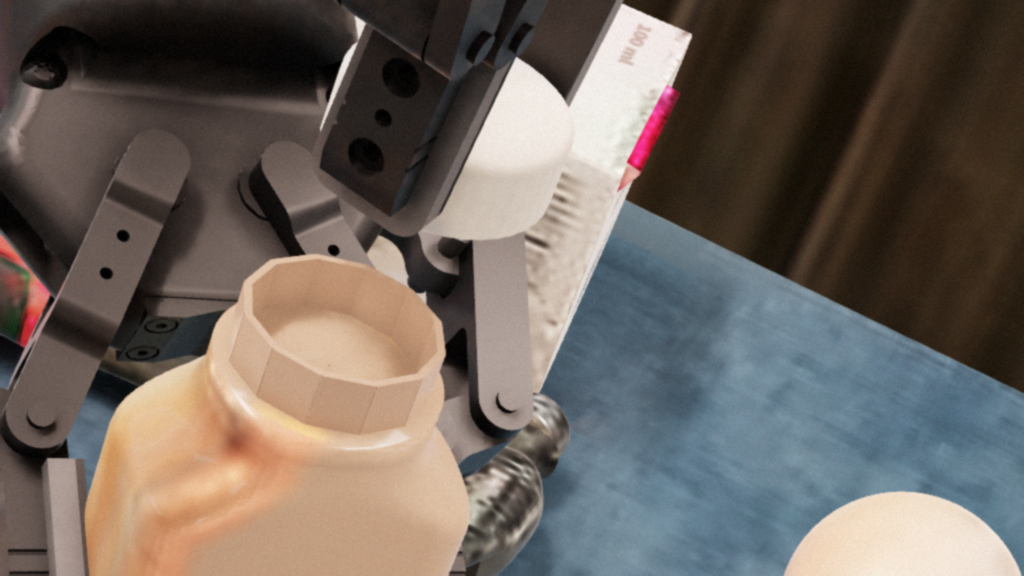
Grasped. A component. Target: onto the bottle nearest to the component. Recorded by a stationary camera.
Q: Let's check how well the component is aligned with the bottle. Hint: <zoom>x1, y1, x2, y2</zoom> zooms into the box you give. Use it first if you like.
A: <zoom>150, 50, 630, 530</zoom>
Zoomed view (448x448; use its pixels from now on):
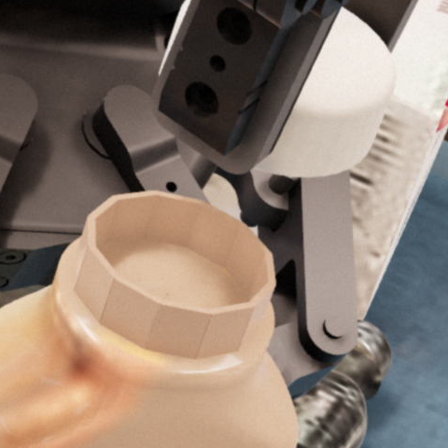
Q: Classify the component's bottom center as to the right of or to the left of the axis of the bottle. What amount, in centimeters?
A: right, 0.5 cm
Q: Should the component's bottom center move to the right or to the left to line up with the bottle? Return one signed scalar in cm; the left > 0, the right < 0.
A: 0.5
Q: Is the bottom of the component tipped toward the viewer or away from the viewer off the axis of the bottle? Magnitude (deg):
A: away, 3 deg
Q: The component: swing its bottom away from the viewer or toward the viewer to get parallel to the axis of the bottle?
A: toward
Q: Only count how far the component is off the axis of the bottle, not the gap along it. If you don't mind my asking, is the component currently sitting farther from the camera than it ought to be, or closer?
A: farther
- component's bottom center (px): (265, 108)
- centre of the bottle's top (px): (182, 249)
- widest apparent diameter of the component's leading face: 223 px
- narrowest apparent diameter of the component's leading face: 120 px
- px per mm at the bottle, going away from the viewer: 3.2
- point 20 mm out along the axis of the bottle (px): (214, 159)
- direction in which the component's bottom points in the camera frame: [-0.30, 0.76, 0.58]
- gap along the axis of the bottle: 2.0 cm
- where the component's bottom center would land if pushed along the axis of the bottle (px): (234, 193)
